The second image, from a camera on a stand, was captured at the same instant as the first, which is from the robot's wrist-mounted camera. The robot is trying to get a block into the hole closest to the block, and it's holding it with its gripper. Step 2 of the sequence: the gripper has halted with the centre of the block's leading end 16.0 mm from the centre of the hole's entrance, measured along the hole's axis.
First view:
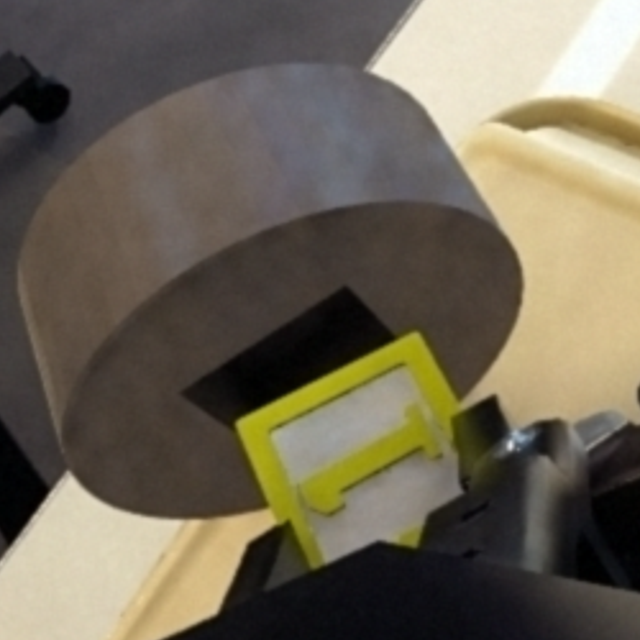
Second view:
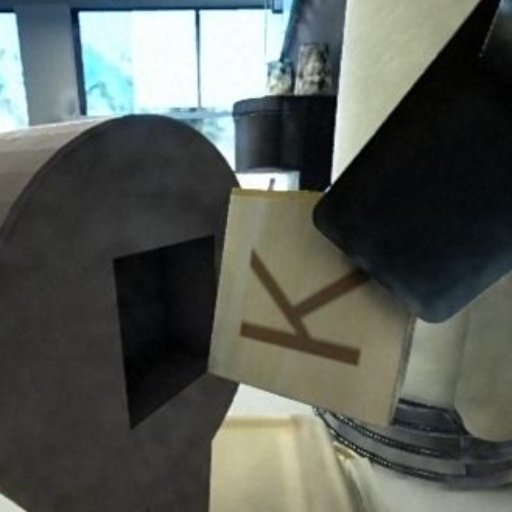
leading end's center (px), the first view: (346, 420)
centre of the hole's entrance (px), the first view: (307, 377)
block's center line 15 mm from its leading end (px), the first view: (388, 506)
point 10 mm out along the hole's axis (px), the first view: (329, 427)
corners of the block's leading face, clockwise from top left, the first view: (234, 421), (417, 330), (444, 419), (283, 501)
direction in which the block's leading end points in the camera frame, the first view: [-0.41, -0.67, 0.62]
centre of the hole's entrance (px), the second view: (176, 322)
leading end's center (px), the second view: (255, 281)
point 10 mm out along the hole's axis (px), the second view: (216, 331)
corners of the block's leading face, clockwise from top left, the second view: (230, 187), (291, 213), (271, 346), (206, 373)
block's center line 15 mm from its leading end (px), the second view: (330, 295)
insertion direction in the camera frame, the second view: [-0.86, -0.13, 0.49]
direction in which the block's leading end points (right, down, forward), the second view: [-0.87, -0.17, 0.47]
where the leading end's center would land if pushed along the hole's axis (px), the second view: (189, 273)
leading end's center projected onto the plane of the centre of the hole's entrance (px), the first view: (309, 338)
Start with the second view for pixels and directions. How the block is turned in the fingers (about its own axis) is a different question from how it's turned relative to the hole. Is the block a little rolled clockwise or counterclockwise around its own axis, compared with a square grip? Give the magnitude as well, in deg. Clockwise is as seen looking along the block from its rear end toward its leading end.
10° clockwise
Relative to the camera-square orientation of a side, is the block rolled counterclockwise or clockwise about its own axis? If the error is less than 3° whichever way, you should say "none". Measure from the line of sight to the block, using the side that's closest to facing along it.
counterclockwise
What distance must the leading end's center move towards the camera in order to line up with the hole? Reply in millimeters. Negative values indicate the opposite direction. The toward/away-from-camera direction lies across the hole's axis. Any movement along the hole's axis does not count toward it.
1.4
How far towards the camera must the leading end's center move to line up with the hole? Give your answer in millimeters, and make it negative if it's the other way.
1.4
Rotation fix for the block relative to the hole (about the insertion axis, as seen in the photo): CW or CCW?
CCW
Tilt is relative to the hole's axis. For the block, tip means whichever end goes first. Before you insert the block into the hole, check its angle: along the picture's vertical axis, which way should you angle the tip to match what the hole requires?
Down
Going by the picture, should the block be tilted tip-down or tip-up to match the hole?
tip-down
